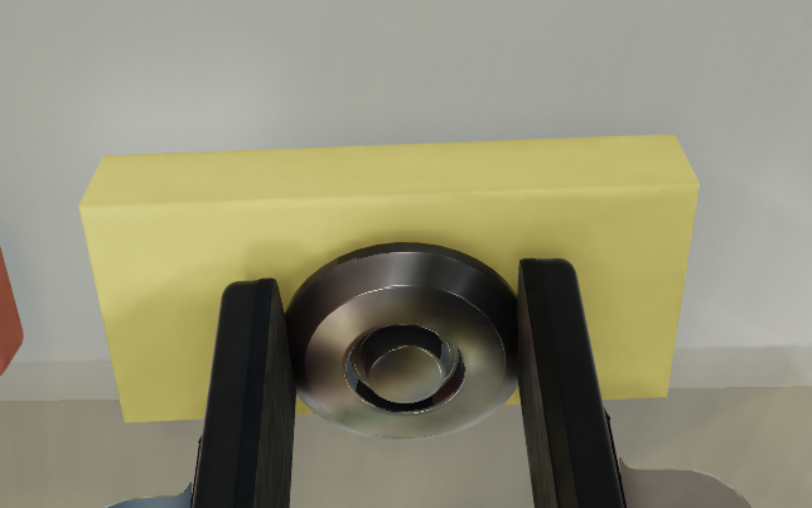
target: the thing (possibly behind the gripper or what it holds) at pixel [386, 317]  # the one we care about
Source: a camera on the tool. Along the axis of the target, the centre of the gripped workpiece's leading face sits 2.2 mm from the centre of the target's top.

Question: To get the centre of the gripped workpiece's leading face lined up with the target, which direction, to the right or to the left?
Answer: left

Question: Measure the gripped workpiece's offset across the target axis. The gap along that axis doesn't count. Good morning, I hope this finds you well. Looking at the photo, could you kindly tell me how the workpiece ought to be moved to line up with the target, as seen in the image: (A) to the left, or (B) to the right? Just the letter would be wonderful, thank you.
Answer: A
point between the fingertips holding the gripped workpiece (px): [400, 314]
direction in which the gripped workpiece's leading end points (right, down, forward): [0.01, -0.55, 0.83]

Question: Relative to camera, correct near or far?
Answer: Near

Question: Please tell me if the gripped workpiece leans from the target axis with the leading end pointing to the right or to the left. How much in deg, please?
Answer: left, 1°

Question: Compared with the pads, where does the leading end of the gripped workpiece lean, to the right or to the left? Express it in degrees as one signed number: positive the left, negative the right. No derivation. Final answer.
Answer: 0
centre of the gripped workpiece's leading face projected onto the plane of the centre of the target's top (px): [404, 331]
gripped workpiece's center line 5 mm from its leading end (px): [405, 367]
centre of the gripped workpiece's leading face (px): [404, 342]
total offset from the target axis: 3.4 mm
